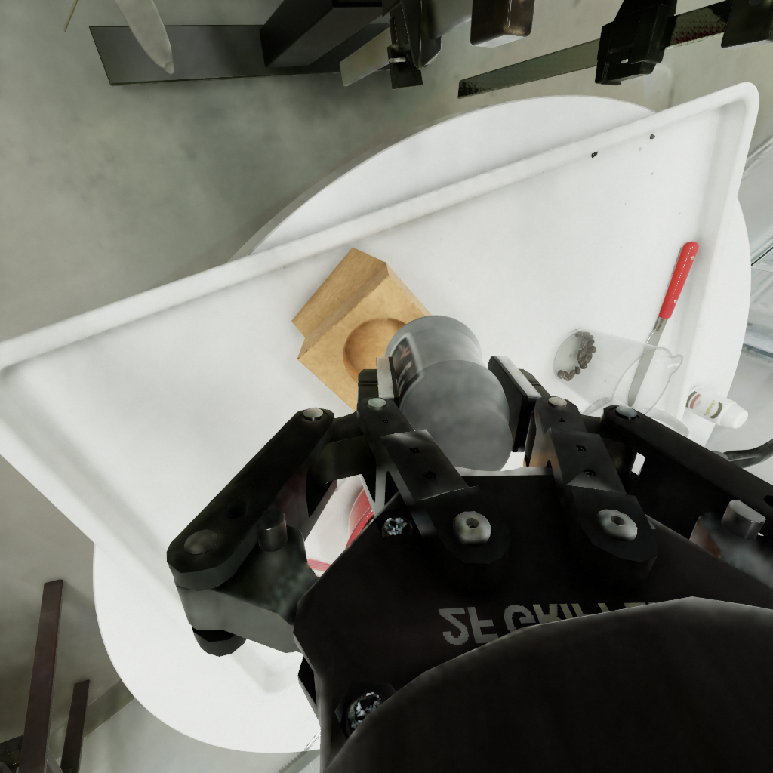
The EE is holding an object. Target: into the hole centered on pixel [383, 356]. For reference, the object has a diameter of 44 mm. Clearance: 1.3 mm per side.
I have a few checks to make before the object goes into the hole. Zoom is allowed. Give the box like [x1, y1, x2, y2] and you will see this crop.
[240, 180, 550, 490]
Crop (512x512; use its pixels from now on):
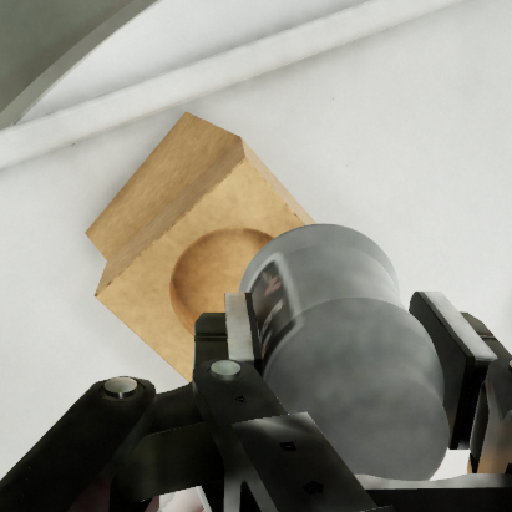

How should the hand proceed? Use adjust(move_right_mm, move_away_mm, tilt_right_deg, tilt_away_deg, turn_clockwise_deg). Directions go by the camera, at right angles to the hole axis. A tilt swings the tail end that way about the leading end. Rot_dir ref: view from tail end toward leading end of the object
adjust(-23.7, 14.0, -1, 0, 0)

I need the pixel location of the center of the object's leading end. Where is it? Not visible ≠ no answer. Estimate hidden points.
x=317, y=301

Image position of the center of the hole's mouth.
x=235, y=291

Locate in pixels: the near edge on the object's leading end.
x=303, y=224

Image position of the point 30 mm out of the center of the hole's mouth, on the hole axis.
x=239, y=327

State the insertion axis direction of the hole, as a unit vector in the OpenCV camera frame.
[-0.04, -0.45, 0.89]

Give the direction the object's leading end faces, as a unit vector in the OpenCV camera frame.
[-0.06, -0.44, 0.89]

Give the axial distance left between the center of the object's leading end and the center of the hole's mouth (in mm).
52.9

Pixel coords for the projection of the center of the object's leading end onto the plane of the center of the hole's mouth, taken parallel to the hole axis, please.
x=294, y=239

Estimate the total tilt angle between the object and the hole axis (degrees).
1
